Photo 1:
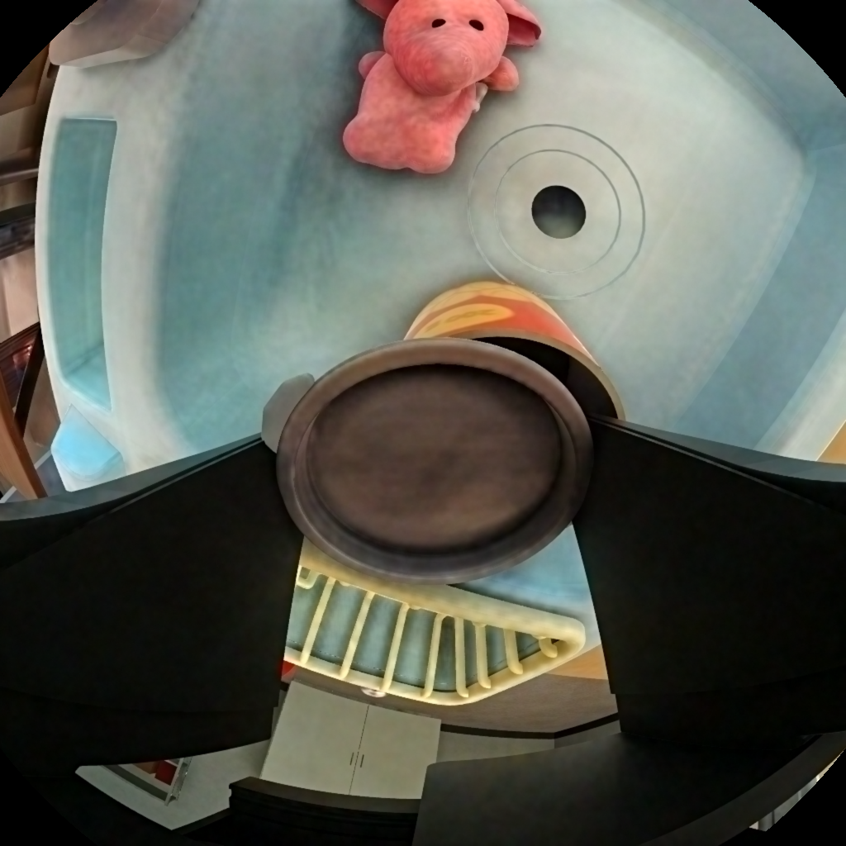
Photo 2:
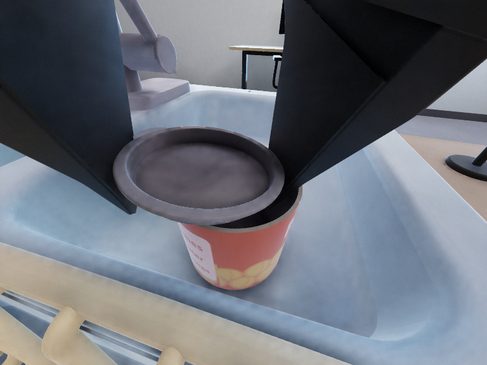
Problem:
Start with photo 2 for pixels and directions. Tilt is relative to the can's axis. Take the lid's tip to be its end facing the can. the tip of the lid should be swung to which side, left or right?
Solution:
right

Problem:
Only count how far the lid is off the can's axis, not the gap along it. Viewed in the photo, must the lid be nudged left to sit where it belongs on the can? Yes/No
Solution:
No

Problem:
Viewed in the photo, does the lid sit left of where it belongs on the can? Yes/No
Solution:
Yes

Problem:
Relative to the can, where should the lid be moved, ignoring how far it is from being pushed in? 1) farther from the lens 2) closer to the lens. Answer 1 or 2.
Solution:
1

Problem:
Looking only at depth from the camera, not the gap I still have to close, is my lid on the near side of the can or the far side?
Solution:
It's on the near side.

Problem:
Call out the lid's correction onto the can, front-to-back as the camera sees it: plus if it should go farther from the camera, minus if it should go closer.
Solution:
+0.7 mm
